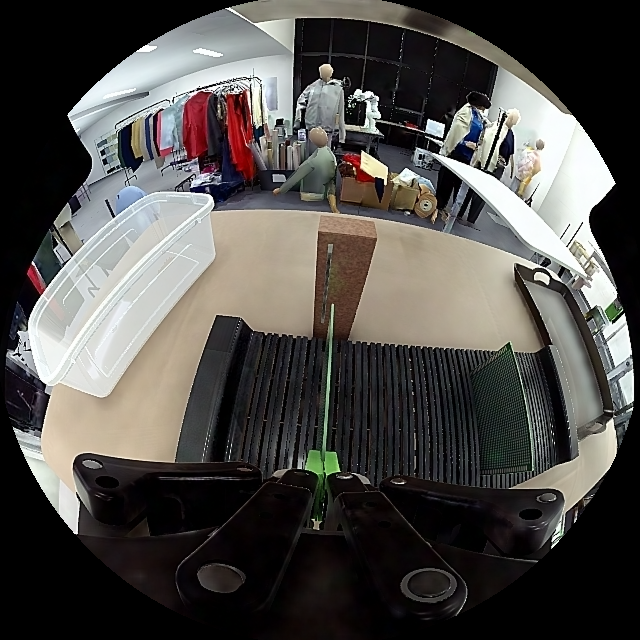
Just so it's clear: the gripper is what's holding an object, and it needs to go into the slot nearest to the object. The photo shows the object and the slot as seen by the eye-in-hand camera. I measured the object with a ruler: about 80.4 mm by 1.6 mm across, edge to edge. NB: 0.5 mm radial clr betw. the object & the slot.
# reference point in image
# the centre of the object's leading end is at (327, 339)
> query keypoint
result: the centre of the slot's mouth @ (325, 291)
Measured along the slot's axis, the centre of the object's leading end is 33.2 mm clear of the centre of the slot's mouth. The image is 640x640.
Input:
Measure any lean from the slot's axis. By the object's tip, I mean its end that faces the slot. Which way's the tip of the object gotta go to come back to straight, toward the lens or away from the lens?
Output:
Toward

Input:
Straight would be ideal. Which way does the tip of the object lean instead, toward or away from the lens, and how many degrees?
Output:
Away from the lens, 9°

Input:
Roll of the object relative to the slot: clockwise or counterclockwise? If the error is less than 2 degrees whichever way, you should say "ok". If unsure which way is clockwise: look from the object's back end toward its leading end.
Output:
ok

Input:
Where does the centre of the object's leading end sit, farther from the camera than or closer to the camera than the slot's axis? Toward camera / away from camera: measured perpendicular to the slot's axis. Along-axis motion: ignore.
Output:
farther

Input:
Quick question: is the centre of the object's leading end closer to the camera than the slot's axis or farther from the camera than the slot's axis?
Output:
farther

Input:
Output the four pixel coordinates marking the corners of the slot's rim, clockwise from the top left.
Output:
(328, 252), (331, 252), (324, 319), (321, 318)

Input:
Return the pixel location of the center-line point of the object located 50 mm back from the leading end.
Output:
(323, 395)

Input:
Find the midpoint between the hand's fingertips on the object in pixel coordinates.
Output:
(320, 469)

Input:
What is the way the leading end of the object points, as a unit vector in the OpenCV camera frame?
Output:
[0.07, -0.72, 0.69]

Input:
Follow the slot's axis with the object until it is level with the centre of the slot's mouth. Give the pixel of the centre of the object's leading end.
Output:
(329, 307)

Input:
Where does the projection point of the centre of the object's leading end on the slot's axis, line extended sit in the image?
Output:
(322, 324)

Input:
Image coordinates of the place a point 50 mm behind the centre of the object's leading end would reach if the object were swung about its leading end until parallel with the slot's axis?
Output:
(322, 398)
